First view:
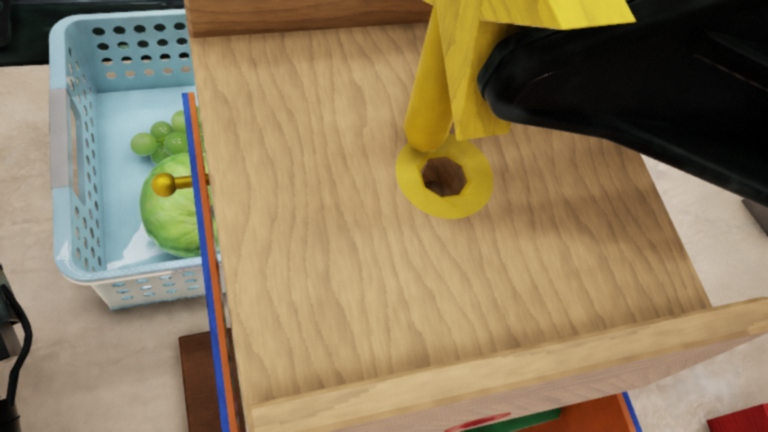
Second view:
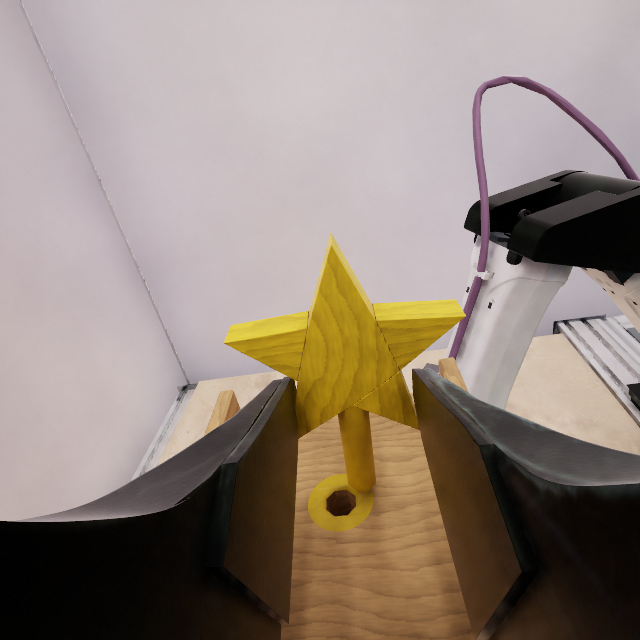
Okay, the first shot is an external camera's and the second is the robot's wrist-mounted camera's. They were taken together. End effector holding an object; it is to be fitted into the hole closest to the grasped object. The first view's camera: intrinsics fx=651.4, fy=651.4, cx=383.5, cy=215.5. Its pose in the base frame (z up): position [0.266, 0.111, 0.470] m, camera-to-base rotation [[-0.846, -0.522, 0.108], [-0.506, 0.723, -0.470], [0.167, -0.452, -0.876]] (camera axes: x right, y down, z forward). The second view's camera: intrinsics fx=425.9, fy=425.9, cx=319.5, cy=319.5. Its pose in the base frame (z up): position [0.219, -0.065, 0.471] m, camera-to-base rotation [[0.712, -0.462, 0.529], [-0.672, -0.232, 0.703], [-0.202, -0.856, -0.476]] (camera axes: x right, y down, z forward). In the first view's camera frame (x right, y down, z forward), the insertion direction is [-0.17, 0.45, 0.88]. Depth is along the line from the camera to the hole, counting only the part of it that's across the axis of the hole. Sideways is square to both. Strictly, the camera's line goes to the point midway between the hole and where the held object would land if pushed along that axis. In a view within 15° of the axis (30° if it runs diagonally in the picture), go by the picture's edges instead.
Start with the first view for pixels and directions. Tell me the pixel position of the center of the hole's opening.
(445, 174)

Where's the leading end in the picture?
(423, 138)

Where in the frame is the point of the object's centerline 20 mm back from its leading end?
(440, 81)

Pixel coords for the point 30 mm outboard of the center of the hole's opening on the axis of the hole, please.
(482, 97)

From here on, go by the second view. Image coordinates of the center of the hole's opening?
(340, 500)

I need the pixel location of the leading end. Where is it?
(362, 484)

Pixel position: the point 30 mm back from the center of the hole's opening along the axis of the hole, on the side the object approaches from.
(324, 440)

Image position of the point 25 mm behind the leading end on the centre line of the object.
(355, 432)

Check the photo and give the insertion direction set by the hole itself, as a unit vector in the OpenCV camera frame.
[0.20, 0.86, 0.48]

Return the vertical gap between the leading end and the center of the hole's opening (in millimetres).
2.9 mm

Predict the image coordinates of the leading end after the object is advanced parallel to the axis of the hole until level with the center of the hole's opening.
(363, 489)

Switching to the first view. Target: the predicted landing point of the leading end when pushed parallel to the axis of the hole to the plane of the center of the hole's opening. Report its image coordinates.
(420, 145)

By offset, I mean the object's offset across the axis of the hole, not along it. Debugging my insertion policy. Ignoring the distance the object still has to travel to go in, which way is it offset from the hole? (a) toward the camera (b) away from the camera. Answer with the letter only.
b

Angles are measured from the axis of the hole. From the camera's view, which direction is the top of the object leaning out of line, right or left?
Left

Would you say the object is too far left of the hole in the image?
Yes

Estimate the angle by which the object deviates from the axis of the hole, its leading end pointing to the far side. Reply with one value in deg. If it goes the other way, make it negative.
-2

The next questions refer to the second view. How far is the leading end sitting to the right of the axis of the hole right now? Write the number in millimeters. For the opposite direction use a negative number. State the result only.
9.2
